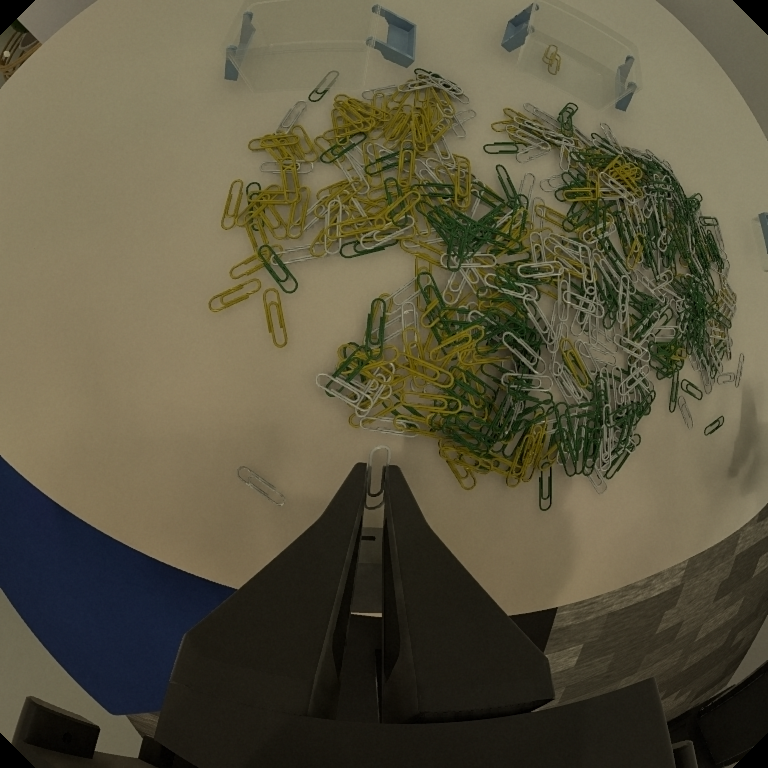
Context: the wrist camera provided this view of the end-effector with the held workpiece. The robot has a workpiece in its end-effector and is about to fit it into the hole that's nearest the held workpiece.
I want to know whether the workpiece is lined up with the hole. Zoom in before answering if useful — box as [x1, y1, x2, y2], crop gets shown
[230, 420, 460, 650]
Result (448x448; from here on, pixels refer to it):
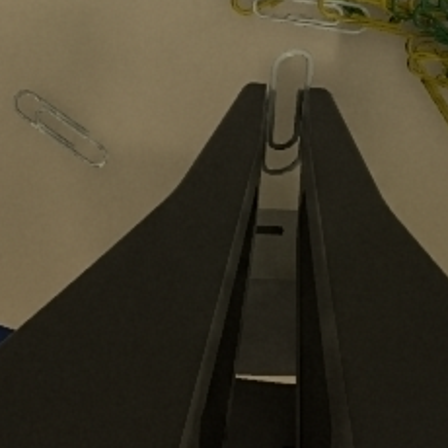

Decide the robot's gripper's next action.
Swing the workpiece's back end 10° farther from the camera, pivoting on its leading end. Turn it 18° clockwise, as seen from its back end. Shift the workpiece 3 mm left and 8 mm farther from the camera. Then guide it straight in.

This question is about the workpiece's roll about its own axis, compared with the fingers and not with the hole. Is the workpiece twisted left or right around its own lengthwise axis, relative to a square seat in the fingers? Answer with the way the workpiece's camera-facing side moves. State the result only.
Right

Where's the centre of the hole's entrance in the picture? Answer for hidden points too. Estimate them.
[260, 229]

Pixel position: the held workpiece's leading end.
[280, 173]

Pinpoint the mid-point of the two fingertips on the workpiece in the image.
[285, 112]

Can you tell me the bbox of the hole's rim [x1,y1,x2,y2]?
[236, 224, 284, 234]

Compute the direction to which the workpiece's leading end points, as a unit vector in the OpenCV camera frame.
[-0.07, 0.85, 0.52]

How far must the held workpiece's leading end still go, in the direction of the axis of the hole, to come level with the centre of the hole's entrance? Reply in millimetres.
23 mm

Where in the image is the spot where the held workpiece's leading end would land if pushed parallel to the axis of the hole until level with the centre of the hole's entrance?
[274, 260]
